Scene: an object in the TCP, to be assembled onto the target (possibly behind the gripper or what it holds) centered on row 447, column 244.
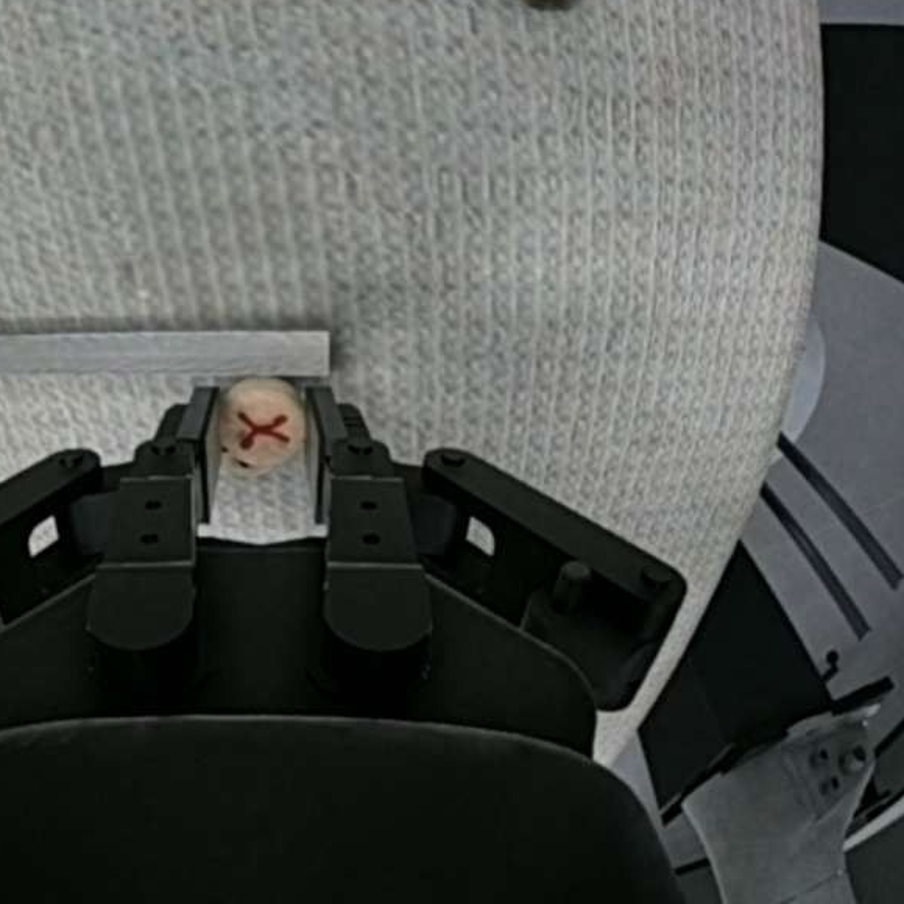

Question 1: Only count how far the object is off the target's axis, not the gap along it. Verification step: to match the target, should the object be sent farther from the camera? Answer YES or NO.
YES
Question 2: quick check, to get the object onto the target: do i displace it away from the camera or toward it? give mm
away from the camera, 17 mm
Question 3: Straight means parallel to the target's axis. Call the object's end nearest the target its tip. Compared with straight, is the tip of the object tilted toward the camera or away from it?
The tip is tilted 6° away from the camera.
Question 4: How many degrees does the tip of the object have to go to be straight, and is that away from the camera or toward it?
6°, toward the camera
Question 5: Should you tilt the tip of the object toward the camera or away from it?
toward
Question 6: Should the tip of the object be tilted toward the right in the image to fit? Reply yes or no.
yes
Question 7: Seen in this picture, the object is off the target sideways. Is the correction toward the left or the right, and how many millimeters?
Toward the left, 3 mm
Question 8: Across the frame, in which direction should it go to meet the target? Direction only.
left
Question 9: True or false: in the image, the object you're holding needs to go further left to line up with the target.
True
